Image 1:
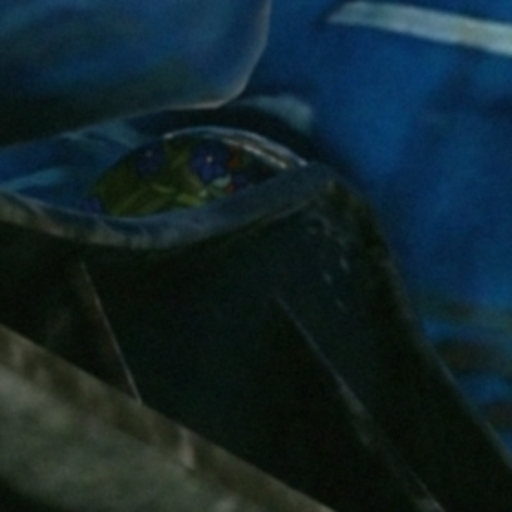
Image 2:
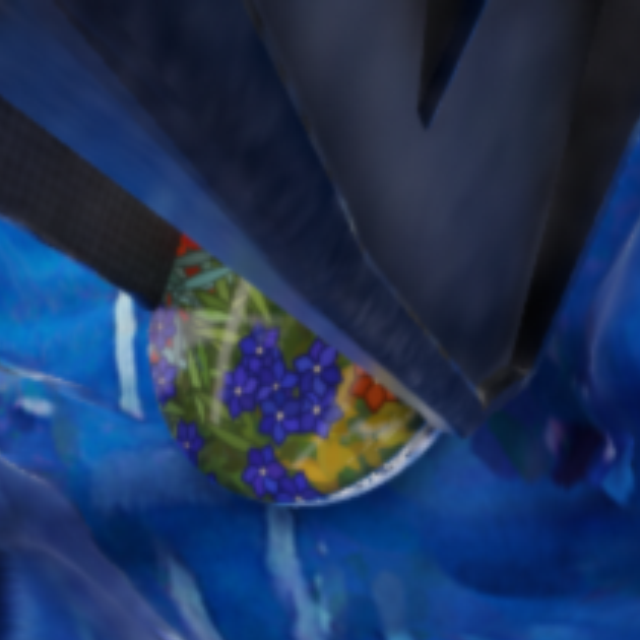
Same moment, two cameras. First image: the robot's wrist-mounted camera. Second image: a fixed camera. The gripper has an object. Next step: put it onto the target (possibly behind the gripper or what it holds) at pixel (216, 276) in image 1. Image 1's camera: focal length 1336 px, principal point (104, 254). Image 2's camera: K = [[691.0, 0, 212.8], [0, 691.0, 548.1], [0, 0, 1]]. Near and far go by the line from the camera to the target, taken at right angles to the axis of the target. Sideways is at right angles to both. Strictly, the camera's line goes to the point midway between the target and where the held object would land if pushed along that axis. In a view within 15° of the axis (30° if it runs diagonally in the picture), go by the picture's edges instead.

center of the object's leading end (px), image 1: (195, 295)
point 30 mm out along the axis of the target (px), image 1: (120, 356)
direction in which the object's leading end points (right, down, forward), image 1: [0.58, -0.09, 0.81]
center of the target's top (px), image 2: (309, 342)
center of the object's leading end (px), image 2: (292, 320)
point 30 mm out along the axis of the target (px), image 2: (174, 201)
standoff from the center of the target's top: 6 mm
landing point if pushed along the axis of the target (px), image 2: (313, 343)
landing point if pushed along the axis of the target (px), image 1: (214, 279)

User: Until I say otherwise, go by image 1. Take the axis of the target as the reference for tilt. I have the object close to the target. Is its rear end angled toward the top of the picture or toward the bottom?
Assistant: Top

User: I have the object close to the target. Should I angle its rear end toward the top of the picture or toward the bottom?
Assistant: Bottom

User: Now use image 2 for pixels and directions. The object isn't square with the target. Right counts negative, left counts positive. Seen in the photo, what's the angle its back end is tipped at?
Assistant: 13.6°
